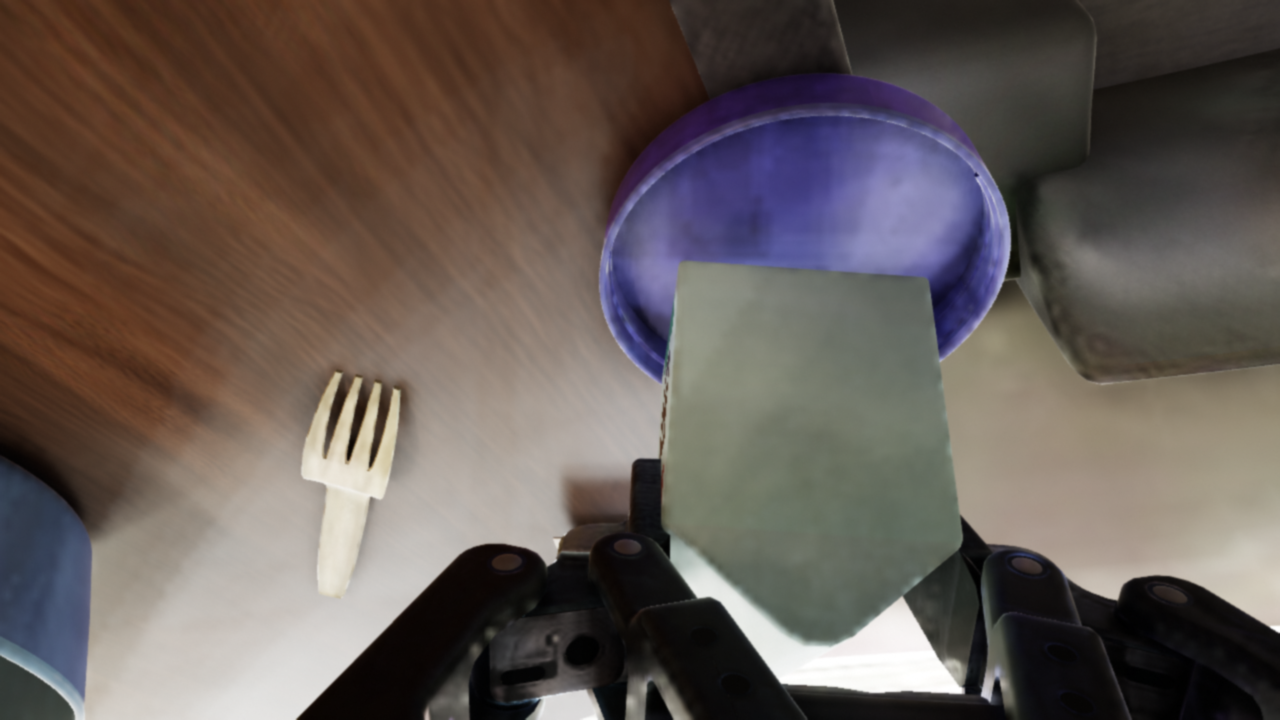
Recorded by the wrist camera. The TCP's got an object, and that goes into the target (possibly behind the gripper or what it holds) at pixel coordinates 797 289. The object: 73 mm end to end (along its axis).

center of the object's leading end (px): (779, 330)
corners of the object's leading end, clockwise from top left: (677, 257), (929, 275), (858, 386), (662, 372)
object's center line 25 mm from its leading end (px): (782, 430)
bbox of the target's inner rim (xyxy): [605, 112, 1001, 411]
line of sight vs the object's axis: 59.1 deg
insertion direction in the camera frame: [0.04, -0.73, 0.68]
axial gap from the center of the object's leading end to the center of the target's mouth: 0.91 cm
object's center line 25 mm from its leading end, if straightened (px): (790, 414)
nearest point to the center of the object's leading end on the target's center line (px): (801, 316)
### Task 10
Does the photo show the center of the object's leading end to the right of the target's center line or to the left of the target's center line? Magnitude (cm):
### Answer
0.54 cm left
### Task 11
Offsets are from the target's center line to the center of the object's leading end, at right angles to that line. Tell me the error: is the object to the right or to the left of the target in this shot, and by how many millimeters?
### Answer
To the left, 5.4 millimeters
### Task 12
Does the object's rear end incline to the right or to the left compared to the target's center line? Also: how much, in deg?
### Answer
5.0 deg left
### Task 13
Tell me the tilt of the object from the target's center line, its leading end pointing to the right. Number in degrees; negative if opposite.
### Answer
5.0
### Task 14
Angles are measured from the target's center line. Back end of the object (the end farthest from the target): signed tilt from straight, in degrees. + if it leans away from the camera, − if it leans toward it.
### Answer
13.9°
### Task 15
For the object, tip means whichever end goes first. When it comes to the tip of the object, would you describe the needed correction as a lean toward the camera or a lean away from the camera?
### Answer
Away
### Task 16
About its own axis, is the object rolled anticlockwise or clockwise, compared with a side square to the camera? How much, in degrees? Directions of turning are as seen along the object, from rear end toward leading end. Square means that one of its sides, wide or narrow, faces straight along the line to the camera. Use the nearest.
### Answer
11.8 deg clockwise
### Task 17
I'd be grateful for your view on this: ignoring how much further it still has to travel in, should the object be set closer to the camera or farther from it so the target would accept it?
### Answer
closer
